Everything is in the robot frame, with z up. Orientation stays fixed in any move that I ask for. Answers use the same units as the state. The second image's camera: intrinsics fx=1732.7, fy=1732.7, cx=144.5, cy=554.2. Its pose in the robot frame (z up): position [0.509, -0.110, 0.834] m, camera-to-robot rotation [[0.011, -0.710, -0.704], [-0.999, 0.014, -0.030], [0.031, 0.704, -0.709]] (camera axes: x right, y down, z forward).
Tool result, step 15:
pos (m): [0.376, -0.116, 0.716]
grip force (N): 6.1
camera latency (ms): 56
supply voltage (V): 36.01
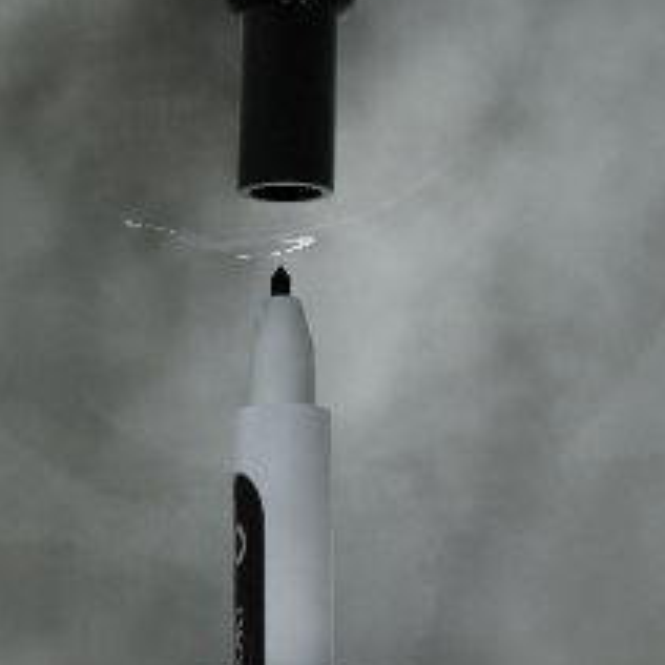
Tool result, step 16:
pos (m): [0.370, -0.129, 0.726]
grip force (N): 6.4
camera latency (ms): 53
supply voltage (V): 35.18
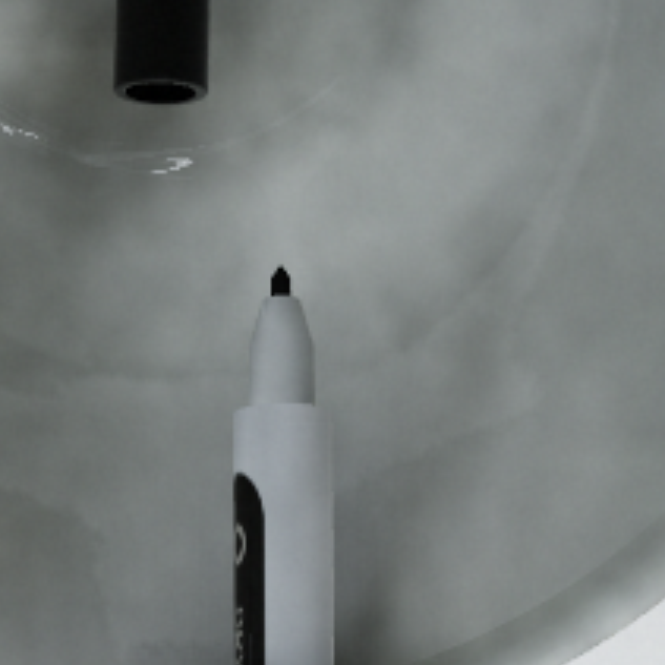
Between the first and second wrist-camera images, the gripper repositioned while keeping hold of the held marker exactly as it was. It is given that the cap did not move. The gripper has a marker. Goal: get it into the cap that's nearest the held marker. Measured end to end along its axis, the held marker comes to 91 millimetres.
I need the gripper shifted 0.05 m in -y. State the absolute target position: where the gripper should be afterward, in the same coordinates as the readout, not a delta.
[0.370, -0.179, 0.726]
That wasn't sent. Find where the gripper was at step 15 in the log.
[0.376, -0.116, 0.716]
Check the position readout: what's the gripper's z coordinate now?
0.726 m
